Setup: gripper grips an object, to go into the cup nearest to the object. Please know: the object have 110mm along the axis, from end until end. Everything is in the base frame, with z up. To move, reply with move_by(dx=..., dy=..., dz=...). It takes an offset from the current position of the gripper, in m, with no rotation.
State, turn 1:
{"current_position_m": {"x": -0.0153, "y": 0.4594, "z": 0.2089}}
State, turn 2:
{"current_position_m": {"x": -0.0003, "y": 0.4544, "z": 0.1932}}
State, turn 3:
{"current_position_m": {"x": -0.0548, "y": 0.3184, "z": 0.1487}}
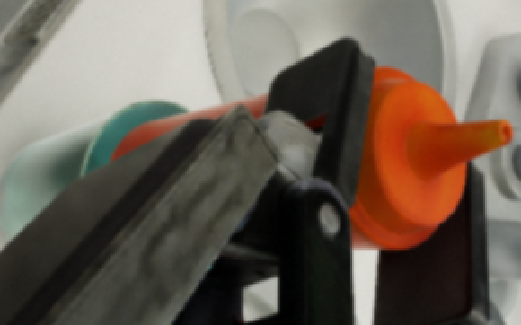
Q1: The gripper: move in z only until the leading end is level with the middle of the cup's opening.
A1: move_by(dx=0.0000, dy=0.0000, dz=-0.0041)
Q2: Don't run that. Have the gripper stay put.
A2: move_by(dx=0.0000, dy=0.0000, dz=0.0000)
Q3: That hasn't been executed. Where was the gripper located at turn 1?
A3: {"x": -0.0153, "y": 0.4594, "z": 0.2089}
